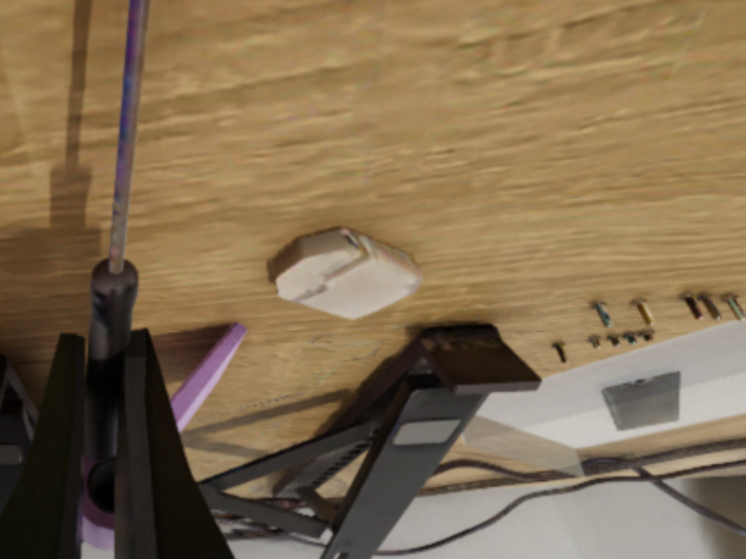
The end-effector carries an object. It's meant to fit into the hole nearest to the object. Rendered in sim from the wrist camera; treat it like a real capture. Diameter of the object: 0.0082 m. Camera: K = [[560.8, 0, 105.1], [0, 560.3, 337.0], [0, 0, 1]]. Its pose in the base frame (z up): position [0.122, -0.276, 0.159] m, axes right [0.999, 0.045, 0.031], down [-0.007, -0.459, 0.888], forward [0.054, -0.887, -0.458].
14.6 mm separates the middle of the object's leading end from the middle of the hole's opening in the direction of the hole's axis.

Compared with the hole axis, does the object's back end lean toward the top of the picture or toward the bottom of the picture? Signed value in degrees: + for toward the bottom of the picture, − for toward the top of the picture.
-12
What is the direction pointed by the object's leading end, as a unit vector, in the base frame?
[-0.02, -0.98, 0.21]
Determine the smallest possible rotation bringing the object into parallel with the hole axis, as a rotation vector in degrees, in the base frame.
[12, 0, 1]
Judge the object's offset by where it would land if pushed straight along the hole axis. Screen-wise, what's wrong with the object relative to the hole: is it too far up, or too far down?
It's too far up on the screen.
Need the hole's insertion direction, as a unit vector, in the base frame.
[0.00, -1.00, 0.00]
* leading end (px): (99, 448)
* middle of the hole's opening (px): (115, 484)
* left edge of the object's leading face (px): (81, 447)
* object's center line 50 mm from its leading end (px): (113, 303)
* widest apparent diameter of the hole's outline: 48 px
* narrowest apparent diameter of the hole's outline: 46 px
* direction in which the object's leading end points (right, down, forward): [-0.06, 0.64, 0.77]
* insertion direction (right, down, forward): [-0.04, 0.46, 0.89]
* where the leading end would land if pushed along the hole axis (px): (97, 464)
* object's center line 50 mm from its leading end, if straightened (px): (110, 357)
